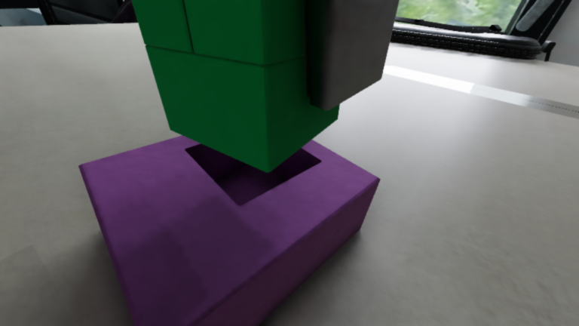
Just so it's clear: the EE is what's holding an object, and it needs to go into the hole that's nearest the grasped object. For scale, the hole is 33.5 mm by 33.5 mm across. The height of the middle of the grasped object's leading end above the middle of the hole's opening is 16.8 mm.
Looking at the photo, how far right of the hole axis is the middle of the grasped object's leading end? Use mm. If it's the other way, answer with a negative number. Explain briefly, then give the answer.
Leading end at (258, 124), hole at (253, 155)
Gap along the axis ≈ 16.8 mm
Pushed straight in, it lands at (258, 173)
Its miss has a component of 4.9 px right
Scale that way ≈ 3.1 px/mm
Offset = 4.9 / 3.1 = 1.6 mm
=> +1.6
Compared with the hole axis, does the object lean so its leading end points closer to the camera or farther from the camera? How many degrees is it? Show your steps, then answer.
If it were straight, the object would be seen about 63° from end-on
It's seen about 65° from end-on
Its upper end leans 65 - 63 = 2° farther from the camera, so its leading end points closer to the camera
=> closer, 2 degrees
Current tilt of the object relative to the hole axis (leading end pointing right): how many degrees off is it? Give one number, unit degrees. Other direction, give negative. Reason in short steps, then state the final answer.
Leading end at (258, 124)
20 mm back along its center line: (253, 39)
If it were straight, that would be at (259, 40)
The difference has a component of 5.7 px left
At about 4.66 px/mm, that's 5.7 / 4.66 = 1.2 mm
Its upper end leans asin(1.2 / 20) = 3° that way, so its leading end points right
=> +3
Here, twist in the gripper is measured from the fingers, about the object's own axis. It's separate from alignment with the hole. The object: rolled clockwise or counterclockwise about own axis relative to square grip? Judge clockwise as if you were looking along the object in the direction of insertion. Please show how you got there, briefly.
Across its leading end, its midline runs from (217, 110) to (310, 141)
Square in the fingers, that would run from (228, 107) to (300, 146)
So it's rolled about 14° counterclockwise
=> counterclockwise
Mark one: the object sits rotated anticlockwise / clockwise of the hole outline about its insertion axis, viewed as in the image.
anticlockwise
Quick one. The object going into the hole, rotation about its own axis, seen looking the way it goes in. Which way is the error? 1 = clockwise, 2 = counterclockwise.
2
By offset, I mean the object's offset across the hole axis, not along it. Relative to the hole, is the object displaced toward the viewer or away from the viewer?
Toward the viewer
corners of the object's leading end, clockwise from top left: (168, 129), (253, 96), (338, 118), (268, 174)
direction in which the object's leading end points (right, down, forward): [-0.02, 0.83, 0.56]
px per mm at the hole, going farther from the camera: 1.7
